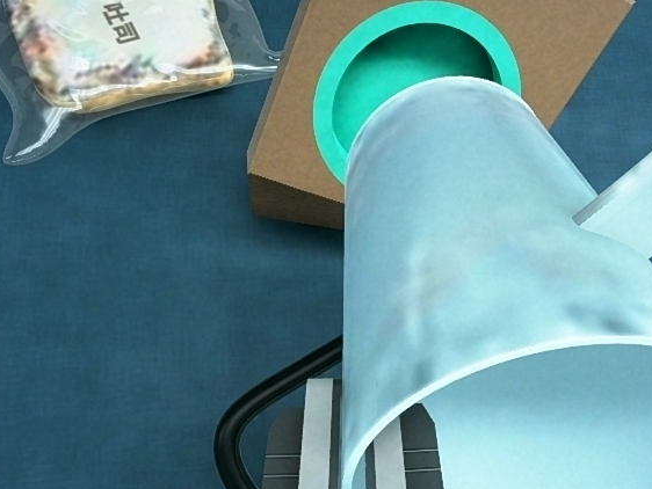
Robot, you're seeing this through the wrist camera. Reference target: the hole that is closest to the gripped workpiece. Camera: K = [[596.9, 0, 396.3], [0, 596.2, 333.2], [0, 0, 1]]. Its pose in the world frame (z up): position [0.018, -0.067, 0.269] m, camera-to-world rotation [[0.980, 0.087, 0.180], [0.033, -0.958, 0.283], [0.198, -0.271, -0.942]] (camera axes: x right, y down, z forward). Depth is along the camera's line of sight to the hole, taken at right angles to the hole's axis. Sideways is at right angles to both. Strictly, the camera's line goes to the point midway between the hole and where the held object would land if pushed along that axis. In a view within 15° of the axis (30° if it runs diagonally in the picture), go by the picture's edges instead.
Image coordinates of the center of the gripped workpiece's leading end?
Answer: (445, 176)
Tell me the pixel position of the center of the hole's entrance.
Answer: (418, 116)
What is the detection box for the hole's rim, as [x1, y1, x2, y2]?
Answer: [331, 22, 502, 192]
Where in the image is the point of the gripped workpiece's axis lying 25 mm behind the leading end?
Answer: (461, 224)
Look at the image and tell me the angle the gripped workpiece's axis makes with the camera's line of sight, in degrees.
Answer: 33.6°
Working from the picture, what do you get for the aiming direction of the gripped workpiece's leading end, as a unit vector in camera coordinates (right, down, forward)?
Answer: [-0.12, -0.72, 0.68]
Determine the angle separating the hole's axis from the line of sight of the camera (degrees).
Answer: 28.3°
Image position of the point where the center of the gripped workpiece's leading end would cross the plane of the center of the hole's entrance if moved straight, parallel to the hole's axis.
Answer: (413, 108)
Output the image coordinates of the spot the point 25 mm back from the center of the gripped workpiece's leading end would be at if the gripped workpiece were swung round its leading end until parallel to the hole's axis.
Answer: (467, 222)
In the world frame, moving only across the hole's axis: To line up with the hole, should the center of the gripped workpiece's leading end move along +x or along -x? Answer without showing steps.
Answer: +x
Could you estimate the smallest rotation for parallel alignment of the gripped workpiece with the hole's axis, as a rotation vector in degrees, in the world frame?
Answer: [-2, 2, 3]
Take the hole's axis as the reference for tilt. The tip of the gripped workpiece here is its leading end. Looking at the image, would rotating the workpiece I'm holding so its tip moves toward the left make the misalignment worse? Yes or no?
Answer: No
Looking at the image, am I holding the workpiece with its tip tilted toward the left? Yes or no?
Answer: No
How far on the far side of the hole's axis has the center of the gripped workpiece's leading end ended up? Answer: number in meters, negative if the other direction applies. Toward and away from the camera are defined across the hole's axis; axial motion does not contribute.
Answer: -0.0038
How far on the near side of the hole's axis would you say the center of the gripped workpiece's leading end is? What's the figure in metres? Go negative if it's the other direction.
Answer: 0.0038
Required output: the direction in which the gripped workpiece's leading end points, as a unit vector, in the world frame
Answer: [-0.06, 0.88, -0.47]
